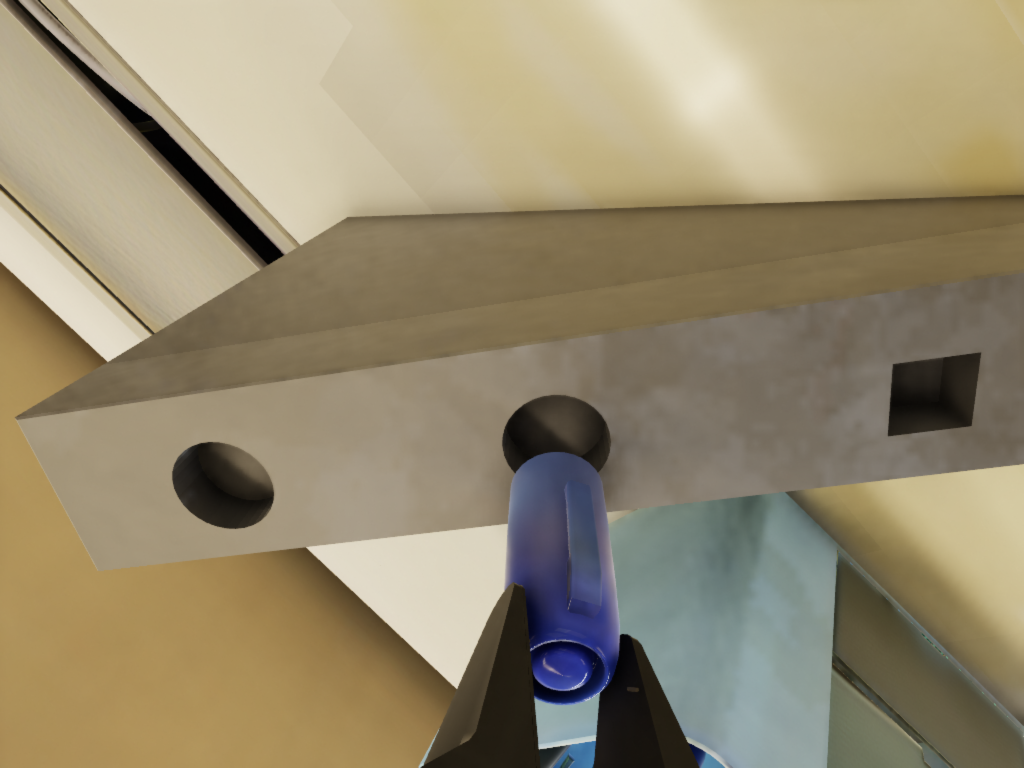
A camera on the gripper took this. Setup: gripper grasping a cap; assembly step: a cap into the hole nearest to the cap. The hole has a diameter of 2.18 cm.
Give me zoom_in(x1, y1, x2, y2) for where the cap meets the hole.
zoom_in(380, 320, 800, 740)
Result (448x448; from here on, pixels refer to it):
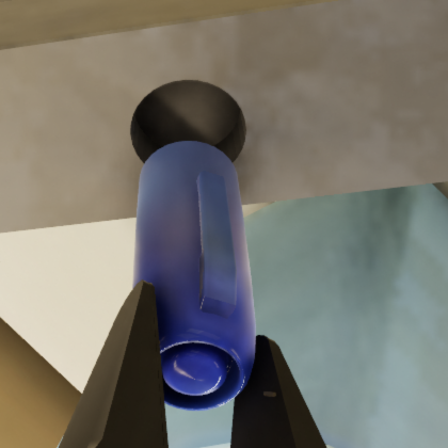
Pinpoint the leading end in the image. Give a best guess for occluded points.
(188, 181)
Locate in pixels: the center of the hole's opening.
(188, 132)
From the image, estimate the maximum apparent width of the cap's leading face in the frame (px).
98
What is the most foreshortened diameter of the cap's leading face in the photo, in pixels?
82
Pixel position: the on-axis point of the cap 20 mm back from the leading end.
(191, 252)
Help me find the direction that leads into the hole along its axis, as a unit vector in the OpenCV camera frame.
[0.04, -0.41, 0.91]
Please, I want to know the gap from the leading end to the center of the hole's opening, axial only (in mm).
6
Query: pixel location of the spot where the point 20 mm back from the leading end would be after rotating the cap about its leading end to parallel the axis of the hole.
(190, 251)
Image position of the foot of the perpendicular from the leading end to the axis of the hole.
(188, 147)
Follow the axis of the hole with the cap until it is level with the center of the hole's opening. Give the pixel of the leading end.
(187, 165)
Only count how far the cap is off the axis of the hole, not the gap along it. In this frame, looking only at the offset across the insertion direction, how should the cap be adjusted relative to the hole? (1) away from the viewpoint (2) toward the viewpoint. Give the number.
2
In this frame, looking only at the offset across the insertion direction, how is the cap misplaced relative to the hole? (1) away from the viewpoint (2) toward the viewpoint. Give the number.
1
